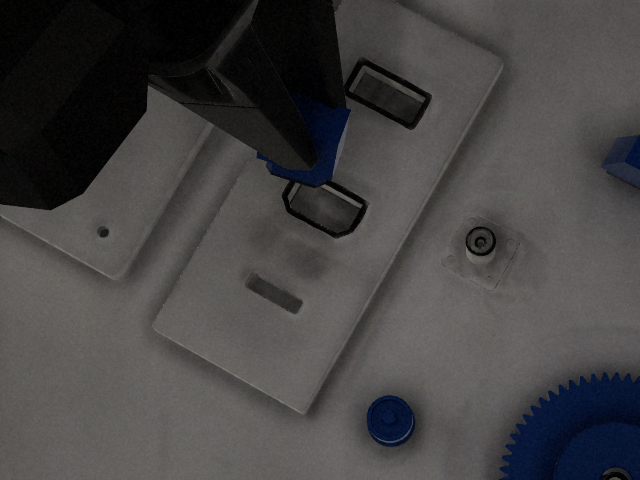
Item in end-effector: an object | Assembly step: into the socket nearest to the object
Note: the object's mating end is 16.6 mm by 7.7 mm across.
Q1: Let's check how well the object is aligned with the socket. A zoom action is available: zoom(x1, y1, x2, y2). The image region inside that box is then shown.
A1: zoom(230, 80, 410, 260)
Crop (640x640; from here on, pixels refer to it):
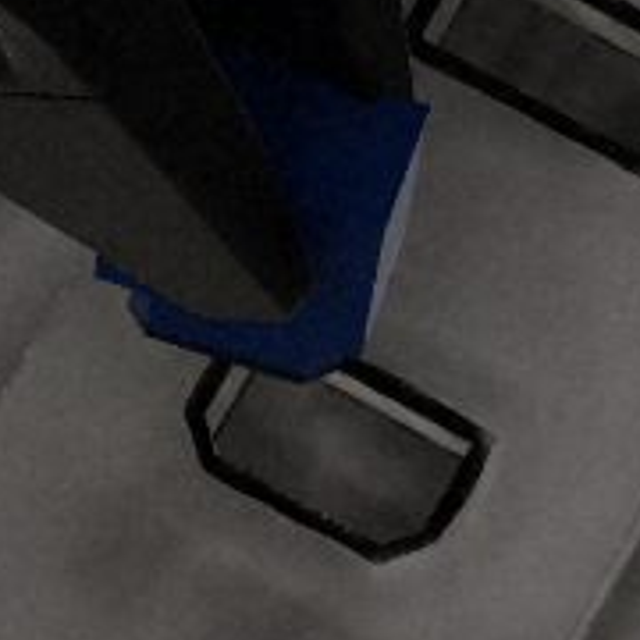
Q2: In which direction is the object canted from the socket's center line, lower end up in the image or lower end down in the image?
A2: down
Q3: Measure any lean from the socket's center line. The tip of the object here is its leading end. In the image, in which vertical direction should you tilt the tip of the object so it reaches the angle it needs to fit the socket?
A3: Up
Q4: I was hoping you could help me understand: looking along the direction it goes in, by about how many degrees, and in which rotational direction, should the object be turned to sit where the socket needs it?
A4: 13° clockwise
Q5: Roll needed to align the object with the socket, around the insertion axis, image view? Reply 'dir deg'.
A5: cw 13
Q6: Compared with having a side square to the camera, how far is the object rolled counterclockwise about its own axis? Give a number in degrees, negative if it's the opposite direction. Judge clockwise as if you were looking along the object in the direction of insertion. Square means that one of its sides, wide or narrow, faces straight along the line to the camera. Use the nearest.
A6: -9
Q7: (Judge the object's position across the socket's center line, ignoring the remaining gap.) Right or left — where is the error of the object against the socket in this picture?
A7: Left
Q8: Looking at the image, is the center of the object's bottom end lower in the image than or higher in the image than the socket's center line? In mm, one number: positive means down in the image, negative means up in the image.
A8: -3.9
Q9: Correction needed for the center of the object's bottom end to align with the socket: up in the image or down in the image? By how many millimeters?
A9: 3.9 mm down
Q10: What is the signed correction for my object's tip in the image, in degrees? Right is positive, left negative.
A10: 10°
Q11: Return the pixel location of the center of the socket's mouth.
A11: [330, 440]
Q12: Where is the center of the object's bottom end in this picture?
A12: [238, 320]
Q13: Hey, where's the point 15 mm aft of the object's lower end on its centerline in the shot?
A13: [256, 212]
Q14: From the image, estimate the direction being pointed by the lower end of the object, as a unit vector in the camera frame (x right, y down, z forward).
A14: [-0.10, 0.51, 0.86]
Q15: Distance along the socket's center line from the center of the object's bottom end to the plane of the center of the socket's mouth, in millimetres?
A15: Can't tell exactly from nearly end-on: about 0 to 37 mm. A side view would help.
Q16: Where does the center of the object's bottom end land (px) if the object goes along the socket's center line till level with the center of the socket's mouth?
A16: [266, 394]
